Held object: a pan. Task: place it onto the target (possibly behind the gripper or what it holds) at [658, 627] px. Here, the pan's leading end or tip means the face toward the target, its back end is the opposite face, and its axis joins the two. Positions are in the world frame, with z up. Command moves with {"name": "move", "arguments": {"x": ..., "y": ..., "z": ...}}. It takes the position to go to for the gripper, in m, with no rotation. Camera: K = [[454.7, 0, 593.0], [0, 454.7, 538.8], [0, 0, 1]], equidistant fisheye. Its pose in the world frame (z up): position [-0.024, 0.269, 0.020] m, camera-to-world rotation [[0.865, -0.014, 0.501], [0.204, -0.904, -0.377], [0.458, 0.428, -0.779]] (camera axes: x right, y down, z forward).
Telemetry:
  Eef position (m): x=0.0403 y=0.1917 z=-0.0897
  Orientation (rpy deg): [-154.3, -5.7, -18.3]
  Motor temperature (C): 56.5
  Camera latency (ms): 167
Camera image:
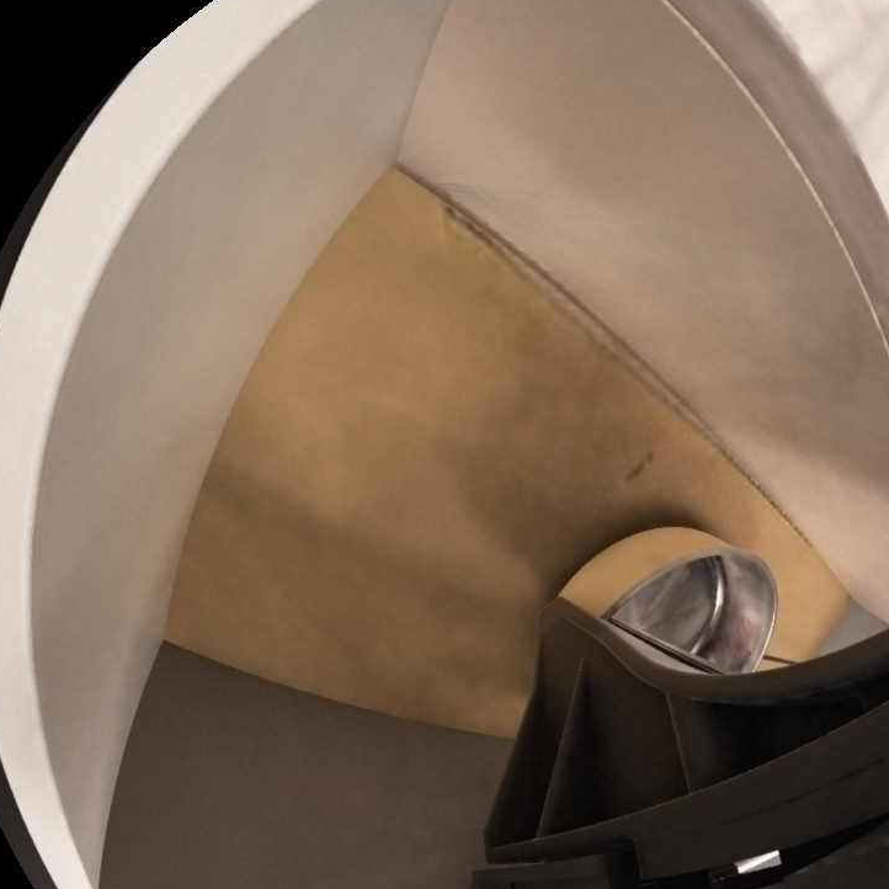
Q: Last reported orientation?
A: [-154.3, -5.7, -18.3]
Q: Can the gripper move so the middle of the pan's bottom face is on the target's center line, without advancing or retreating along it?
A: {"name": "move", "arguments": {"x": 0.0551, "y": 0.1877, "z": -0.0897}}
